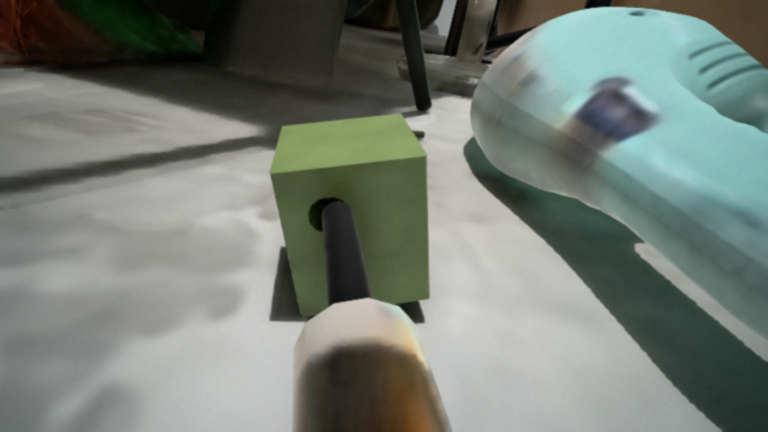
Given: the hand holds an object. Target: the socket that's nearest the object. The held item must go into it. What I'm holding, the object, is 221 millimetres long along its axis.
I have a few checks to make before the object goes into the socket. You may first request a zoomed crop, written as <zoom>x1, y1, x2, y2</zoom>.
<zoom>240, 140, 380, 280</zoom>
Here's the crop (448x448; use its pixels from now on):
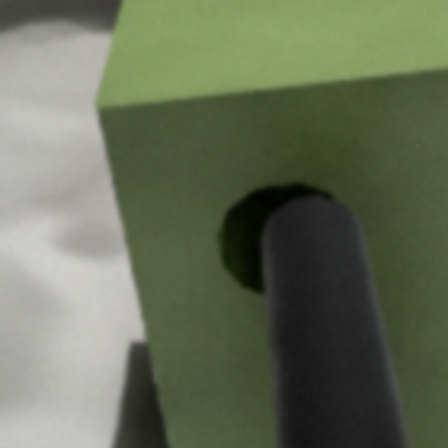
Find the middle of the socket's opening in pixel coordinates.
(286, 241)
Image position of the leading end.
(312, 235)
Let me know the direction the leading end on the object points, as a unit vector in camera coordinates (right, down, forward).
[-0.12, -0.47, 0.87]
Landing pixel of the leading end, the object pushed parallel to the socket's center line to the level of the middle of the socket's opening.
(309, 193)
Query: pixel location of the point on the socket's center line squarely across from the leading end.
(287, 284)
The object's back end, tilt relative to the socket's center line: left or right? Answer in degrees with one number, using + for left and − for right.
0.5
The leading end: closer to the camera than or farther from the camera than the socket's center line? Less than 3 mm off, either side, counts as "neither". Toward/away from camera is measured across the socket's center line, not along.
closer
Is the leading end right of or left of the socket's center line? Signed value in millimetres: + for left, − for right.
-1.9
